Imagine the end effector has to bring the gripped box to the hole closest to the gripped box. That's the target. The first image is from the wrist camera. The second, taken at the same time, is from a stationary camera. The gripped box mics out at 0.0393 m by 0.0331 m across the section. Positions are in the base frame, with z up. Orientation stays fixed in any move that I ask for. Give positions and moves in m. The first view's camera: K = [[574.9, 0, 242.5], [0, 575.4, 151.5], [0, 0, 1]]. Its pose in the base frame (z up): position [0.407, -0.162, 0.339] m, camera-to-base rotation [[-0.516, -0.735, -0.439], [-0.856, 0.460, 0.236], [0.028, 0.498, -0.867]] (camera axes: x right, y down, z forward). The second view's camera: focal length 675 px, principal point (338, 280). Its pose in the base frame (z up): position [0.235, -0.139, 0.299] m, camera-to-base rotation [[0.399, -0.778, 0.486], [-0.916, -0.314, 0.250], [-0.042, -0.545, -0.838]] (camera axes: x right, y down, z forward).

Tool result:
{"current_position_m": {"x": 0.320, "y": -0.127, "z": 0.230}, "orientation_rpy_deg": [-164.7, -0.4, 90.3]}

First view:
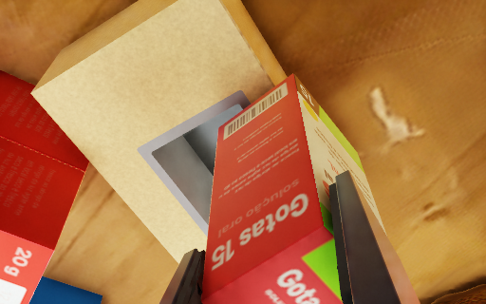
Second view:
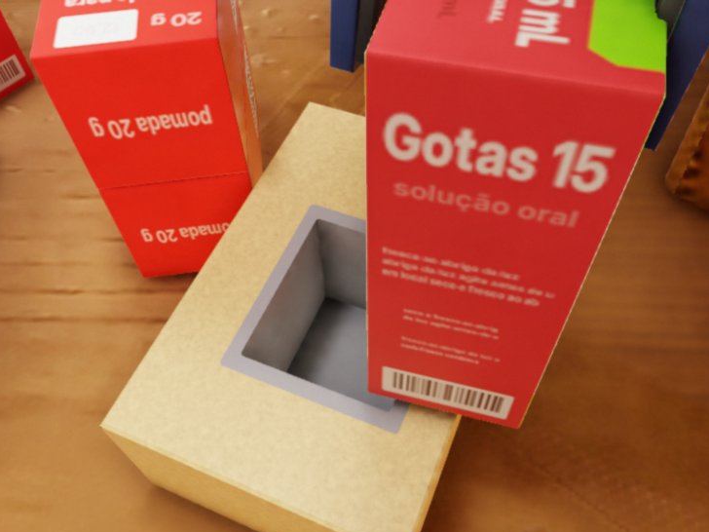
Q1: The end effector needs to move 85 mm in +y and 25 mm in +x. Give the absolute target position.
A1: {"x": 0.345, "y": -0.042, "z": 0.230}

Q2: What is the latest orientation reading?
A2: [-164.7, -0.4, 90.3]
